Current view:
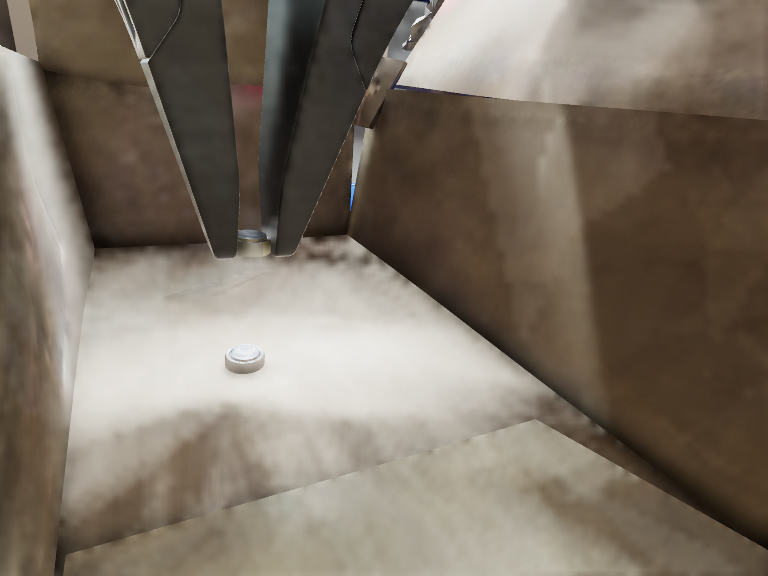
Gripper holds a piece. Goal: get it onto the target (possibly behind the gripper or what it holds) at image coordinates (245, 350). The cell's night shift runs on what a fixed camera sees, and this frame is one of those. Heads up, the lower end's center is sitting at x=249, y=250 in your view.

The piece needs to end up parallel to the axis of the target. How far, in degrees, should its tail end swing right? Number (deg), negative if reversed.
-1
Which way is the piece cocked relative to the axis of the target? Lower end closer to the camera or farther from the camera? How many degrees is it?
1° closer
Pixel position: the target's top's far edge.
x=245, y=341
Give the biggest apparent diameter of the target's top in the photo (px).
39
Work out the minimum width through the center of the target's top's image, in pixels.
20
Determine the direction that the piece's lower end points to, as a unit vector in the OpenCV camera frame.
[-0.13, 0.92, 0.38]
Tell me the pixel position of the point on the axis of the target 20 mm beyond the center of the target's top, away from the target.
x=245, y=269
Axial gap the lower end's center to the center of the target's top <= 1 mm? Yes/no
No
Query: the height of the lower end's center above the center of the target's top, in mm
25
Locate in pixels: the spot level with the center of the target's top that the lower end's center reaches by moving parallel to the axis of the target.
x=249, y=354
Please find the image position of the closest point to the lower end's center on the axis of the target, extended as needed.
x=245, y=247
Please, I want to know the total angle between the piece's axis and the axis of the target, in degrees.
1
